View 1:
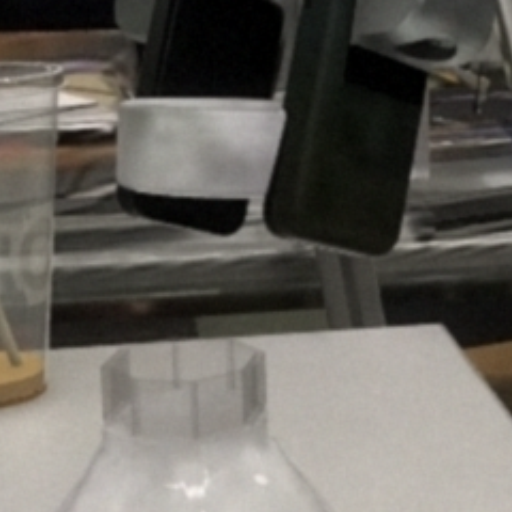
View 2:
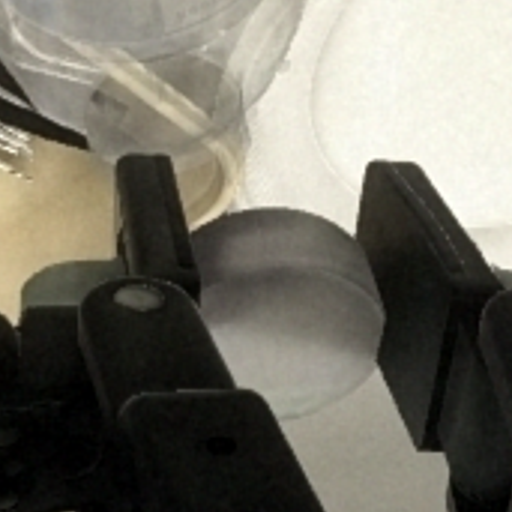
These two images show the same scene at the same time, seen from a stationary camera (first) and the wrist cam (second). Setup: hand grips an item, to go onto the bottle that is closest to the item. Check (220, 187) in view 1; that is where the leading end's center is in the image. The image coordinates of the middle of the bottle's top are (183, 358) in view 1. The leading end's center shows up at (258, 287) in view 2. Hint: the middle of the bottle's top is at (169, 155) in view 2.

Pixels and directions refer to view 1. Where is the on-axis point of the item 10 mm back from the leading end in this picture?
(222, 117)

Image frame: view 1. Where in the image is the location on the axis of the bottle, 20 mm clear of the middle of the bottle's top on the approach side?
(178, 226)

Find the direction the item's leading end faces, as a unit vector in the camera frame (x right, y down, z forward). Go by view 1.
[-0.03, 1.00, 0.03]

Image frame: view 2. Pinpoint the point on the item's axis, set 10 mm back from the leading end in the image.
(269, 340)

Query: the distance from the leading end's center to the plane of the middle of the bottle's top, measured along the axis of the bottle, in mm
26.8 mm

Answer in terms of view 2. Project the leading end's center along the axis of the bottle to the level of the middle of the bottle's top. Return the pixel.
(229, 152)

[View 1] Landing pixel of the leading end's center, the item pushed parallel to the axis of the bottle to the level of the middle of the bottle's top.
(227, 369)

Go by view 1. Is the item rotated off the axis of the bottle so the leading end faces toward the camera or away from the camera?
Toward

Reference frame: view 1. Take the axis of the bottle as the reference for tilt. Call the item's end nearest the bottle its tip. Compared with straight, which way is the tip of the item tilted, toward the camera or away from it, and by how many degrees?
Toward the camera, 5°

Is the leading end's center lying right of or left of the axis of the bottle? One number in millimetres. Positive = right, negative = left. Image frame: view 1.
+6.4

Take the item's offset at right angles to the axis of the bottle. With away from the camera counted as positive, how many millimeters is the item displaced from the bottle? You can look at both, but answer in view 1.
-6.5 mm

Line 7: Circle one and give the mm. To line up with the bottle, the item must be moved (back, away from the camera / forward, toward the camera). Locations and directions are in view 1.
Back, away from the camera, 6.5 mm
